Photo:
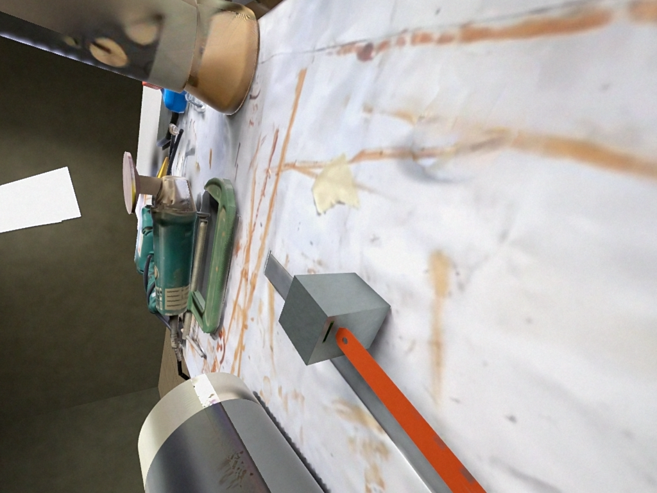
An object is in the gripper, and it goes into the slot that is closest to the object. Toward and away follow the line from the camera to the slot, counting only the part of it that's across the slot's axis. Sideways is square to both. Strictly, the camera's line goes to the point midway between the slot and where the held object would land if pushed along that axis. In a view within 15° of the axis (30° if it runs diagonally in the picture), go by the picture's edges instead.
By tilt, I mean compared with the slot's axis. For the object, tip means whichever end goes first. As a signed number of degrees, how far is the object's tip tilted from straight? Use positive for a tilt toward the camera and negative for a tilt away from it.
+5.0°

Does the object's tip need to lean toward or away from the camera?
It needs to lean away from the camera.

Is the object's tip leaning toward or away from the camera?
It's leaning toward the camera.

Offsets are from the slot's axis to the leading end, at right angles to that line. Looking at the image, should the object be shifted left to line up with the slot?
Yes

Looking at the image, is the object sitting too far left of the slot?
No

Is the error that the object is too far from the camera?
Yes

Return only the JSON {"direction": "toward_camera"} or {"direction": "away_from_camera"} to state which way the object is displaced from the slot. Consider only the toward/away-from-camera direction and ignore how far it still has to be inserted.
{"direction": "away_from_camera"}

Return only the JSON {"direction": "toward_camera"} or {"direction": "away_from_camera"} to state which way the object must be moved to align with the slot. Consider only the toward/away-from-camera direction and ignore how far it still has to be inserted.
{"direction": "toward_camera"}
